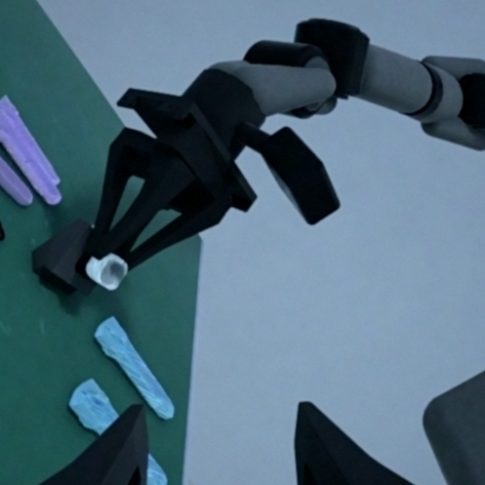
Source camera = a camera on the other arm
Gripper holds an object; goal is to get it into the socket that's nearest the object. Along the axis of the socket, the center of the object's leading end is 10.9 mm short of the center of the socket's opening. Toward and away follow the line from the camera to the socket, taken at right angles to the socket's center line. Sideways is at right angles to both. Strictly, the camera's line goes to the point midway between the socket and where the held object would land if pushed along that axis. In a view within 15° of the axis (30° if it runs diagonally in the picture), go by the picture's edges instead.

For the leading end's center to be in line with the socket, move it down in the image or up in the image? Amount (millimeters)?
2.7 mm down

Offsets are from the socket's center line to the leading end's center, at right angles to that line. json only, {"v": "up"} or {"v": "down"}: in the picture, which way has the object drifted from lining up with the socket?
{"v": "up"}

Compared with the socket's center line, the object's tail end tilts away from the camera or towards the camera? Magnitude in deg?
0.1° away

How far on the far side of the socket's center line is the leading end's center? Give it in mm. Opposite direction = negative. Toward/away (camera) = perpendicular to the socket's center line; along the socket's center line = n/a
-3.4

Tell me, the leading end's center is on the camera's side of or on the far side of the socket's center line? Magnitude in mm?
3.4 mm to the camera's side

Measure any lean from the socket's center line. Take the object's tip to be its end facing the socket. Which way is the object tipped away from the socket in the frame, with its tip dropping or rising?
dropping
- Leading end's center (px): [97, 265]
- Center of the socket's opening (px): [90, 264]
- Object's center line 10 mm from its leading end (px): [107, 269]
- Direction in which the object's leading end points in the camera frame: [-0.71, -0.34, 0.62]
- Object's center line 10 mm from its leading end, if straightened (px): [105, 271]
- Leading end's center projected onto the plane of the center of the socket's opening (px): [89, 258]
